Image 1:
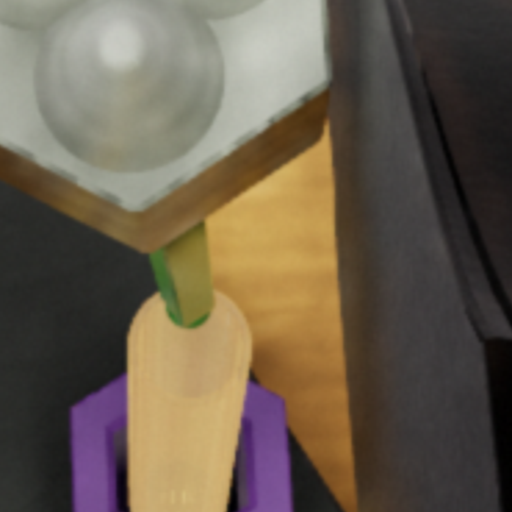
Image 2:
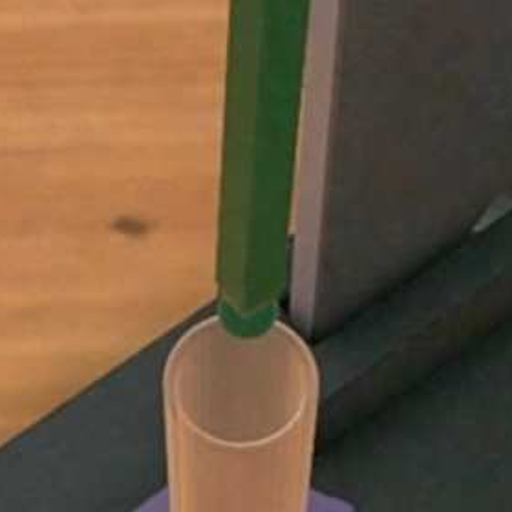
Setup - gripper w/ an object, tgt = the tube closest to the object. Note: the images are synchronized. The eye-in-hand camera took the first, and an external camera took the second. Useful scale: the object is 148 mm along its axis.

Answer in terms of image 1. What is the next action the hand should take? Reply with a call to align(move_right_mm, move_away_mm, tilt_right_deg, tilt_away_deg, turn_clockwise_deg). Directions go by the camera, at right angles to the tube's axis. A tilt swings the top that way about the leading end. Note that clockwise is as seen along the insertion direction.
align(0.3, -0.4, 2, 10, 0)
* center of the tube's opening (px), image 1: (190, 344)
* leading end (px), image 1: (189, 307)
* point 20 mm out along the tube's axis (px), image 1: (194, 287)
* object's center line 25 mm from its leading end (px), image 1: (183, 276)
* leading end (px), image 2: (246, 327)
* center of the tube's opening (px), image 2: (240, 381)
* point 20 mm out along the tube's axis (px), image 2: (243, 277)
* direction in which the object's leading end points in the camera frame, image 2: [0.03, 0.56, 0.83]
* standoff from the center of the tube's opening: 11.9 mm
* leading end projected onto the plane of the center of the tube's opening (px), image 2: (244, 386)
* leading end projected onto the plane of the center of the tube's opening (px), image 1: (187, 340)
